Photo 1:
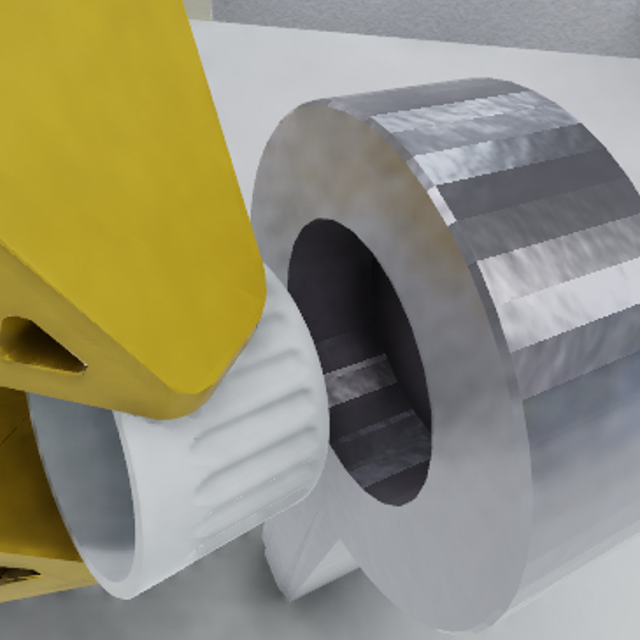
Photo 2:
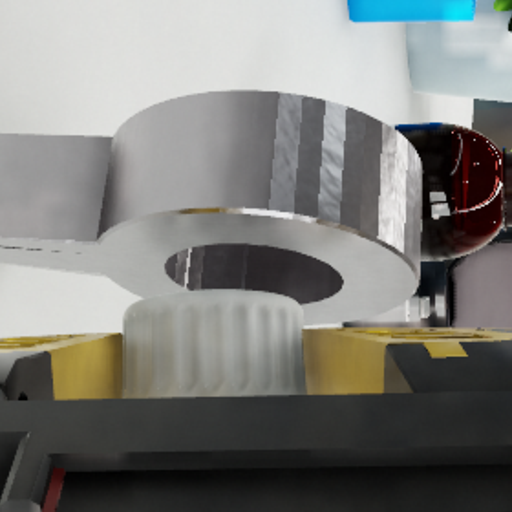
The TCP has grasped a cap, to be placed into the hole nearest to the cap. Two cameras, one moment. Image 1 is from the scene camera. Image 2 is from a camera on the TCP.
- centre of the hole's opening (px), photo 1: [348, 359]
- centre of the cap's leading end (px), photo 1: [255, 368]
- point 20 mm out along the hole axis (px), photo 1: [161, 423]
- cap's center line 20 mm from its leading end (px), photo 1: [73, 438]
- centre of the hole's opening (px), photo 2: [252, 277]
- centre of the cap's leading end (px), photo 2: [212, 305]
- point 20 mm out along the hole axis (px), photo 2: [242, 391]
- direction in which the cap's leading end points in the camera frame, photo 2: [-0.02, -0.97, 0.25]
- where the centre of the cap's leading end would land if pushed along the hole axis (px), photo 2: [217, 262]
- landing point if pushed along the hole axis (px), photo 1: [316, 348]
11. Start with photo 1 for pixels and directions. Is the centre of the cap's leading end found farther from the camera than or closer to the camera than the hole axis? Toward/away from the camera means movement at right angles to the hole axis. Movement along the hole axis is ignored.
farther
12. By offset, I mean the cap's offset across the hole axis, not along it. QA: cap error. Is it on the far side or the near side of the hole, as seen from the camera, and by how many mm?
Far side, 8.0 mm
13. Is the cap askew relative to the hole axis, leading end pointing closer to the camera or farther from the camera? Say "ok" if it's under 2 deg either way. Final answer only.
farther
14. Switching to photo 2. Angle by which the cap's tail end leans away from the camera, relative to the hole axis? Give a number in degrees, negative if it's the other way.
7
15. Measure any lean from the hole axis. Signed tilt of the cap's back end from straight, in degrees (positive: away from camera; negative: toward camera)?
+7°
